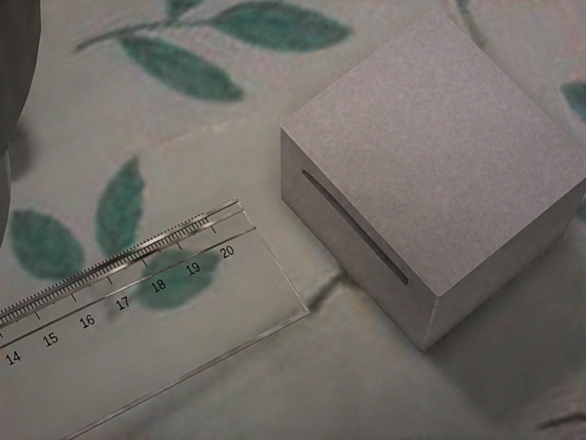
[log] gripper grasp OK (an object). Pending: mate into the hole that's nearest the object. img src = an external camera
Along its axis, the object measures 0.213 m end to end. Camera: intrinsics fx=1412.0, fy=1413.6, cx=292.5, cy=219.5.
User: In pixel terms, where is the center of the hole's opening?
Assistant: (354,224)
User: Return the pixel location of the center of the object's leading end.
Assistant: (273,253)
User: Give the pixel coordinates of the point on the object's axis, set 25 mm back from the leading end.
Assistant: (188,297)
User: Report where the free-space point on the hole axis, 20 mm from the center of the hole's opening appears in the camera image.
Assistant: (294,271)
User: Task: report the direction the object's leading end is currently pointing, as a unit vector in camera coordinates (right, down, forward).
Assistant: [0.85, -0.43, 0.32]
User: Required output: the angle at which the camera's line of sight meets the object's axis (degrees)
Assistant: 73
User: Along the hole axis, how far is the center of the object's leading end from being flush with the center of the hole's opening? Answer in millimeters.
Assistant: 20.7 mm
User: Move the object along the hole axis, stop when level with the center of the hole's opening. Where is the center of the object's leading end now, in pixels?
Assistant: (335,205)
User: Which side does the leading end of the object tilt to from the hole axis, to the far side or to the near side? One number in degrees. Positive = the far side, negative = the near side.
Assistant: +5
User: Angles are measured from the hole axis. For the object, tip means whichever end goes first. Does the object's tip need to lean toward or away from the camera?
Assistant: It needs to lean toward the camera.
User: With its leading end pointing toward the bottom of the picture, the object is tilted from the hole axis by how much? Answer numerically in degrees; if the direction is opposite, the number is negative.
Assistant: +10
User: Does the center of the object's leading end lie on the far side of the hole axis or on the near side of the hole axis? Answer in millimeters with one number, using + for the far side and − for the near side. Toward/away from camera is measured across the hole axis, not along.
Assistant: +2.8
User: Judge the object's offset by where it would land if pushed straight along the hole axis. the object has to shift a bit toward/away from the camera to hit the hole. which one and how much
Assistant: toward, 2.8 mm
